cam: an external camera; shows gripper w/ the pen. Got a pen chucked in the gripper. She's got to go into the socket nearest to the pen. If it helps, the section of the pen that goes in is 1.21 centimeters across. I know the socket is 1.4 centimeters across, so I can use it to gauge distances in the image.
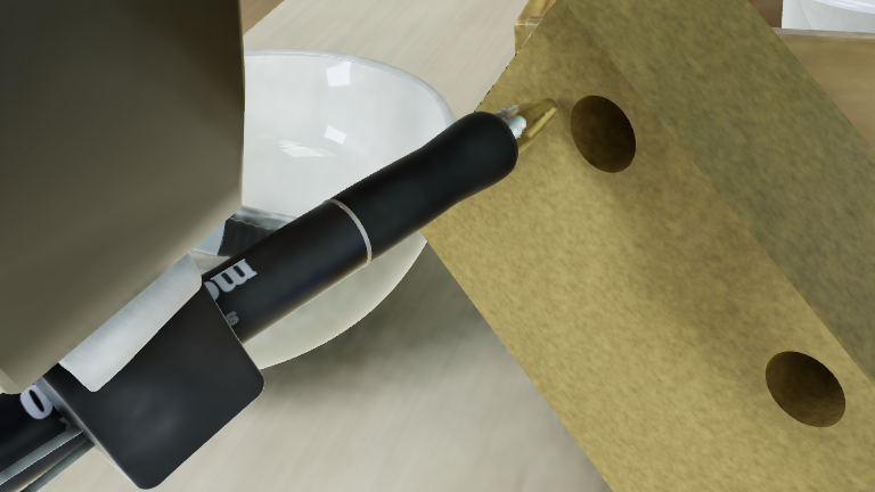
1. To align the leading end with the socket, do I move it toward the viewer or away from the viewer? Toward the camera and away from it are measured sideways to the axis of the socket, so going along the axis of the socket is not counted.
Toward
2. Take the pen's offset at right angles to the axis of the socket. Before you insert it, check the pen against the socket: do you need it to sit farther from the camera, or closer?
Closer
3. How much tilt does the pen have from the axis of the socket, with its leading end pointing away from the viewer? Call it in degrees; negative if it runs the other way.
-3
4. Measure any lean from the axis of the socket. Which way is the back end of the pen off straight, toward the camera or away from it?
Away from the camera, by 3°.
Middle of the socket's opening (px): (602, 134)
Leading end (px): (552, 105)
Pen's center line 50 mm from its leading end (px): (326, 244)
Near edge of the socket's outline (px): (629, 120)
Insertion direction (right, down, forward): [0.72, -0.43, 0.54]
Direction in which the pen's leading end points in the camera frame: [0.72, -0.48, 0.50]
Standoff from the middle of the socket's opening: 2.1 mm
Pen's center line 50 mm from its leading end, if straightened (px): (325, 227)
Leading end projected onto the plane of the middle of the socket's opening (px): (560, 100)
